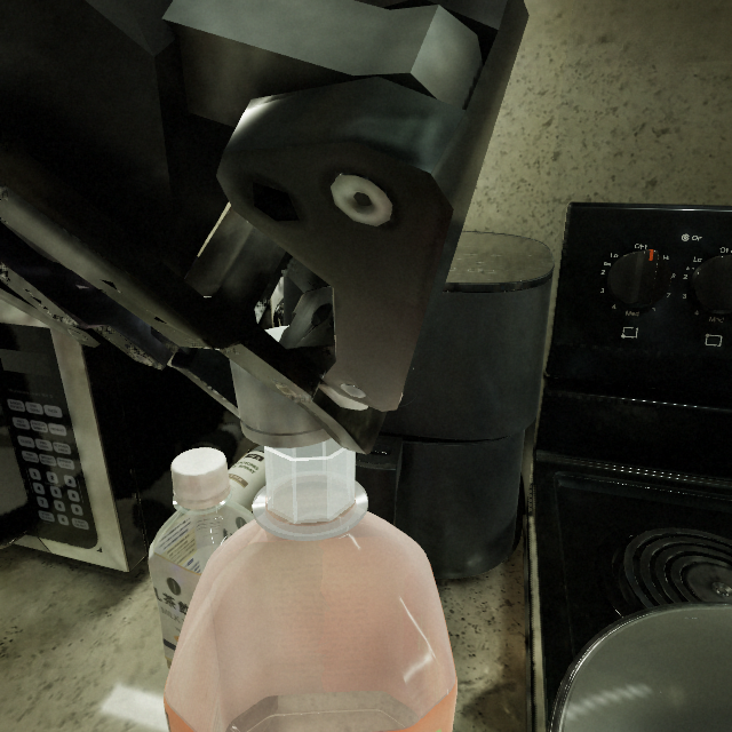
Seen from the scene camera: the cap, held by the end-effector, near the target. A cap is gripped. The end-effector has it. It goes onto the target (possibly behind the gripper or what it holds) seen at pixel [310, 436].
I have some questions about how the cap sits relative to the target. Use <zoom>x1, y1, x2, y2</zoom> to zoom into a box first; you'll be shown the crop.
<zoom>210, 330, 430, 550</zoom>
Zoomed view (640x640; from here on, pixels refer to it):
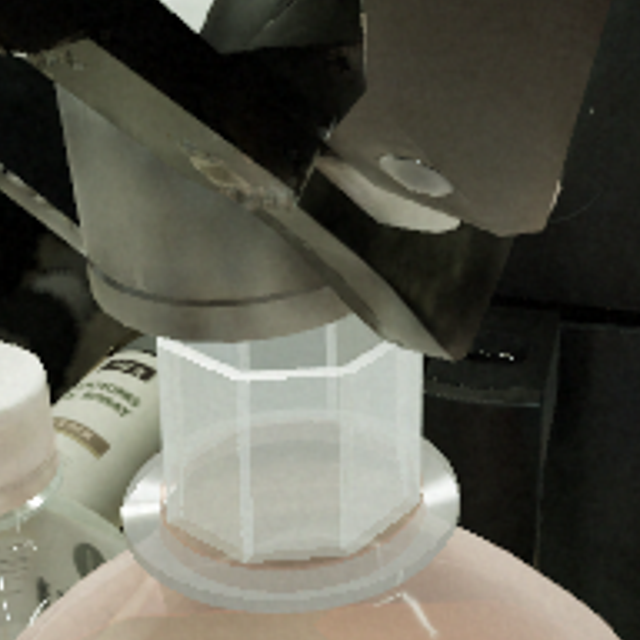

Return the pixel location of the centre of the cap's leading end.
[257, 257]

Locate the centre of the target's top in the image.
[290, 309]

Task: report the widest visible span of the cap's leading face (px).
331 px

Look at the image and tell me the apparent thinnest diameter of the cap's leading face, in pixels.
159 px

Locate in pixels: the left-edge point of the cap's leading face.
[92, 281]

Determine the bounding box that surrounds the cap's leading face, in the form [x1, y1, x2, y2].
[91, 182, 420, 349]

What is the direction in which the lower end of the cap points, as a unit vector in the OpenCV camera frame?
[0.08, 0.91, 0.42]

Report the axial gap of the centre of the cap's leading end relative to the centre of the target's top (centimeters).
0.41 cm

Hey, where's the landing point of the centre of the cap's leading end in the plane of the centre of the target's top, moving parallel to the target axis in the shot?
[259, 295]

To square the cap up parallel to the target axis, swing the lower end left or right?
Left

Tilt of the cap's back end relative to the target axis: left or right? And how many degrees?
Left, 6 degrees

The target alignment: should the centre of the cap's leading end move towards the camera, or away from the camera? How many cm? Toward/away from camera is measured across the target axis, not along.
Towards, 0.32 cm

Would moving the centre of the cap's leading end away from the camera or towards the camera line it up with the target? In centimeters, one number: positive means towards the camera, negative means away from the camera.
0.32

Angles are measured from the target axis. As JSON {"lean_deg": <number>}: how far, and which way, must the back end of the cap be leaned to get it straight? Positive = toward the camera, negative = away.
{"lean_deg": -3}

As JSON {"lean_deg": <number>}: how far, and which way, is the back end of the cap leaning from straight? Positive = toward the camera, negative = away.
{"lean_deg": 3}

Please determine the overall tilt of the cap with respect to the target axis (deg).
6 degrees
